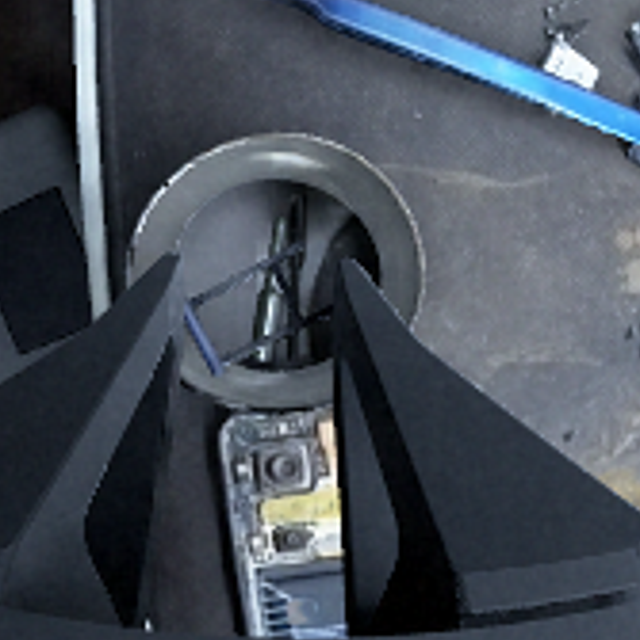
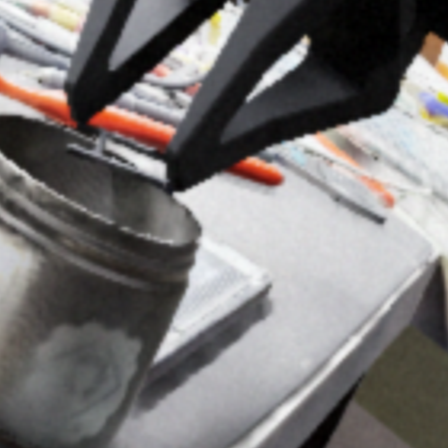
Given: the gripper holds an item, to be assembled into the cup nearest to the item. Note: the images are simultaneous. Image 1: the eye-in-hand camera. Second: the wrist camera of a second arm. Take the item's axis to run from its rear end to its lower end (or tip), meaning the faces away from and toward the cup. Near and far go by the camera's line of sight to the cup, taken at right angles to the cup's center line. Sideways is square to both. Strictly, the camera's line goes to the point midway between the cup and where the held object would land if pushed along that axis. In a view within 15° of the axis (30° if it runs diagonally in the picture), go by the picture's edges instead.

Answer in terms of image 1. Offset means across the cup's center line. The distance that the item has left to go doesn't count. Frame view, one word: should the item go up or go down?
up
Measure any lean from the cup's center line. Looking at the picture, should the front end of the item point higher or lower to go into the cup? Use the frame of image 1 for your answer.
higher
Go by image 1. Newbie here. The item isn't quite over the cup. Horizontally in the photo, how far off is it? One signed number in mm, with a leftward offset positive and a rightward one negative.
+2.9 mm
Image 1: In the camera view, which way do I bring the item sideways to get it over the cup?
To the right
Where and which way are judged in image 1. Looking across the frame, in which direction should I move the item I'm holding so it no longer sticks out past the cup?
To the right.
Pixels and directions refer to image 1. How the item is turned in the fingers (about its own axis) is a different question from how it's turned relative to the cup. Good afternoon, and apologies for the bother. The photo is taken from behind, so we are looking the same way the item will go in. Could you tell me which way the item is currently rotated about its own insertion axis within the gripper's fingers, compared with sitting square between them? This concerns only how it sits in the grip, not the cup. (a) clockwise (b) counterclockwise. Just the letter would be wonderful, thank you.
b
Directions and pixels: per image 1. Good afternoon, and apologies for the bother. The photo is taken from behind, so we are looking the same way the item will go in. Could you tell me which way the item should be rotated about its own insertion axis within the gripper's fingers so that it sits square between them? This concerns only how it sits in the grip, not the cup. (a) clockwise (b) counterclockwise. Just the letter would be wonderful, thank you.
a
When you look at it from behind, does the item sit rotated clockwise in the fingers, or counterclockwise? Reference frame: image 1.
counterclockwise
